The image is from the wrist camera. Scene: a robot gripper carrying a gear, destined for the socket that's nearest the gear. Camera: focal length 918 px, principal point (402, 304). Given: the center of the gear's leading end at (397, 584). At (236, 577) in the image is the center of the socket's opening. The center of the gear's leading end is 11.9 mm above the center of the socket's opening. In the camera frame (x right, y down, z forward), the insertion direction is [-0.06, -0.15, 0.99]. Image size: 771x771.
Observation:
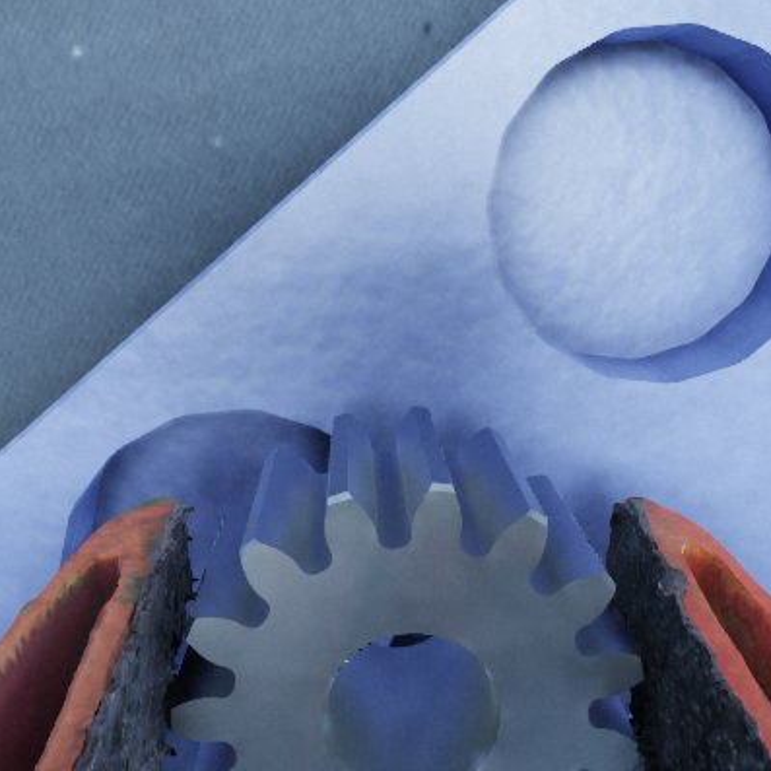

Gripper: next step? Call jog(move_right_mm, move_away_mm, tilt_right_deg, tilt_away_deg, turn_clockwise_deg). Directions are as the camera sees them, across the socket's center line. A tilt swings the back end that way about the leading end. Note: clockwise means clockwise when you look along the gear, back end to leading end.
jog(-19.3, 6.1, 0, 0, 0)

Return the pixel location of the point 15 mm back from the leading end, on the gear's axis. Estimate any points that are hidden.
(404, 654)

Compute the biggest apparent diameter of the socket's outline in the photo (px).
348

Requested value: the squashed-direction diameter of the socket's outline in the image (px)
325

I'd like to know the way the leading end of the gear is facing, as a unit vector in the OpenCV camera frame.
[-0.05, -0.16, 0.99]

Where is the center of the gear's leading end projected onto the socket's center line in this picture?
(223, 623)

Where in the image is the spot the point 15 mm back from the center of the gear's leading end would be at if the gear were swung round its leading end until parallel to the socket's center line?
(405, 652)

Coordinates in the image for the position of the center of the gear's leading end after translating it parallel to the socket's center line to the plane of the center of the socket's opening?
(392, 542)
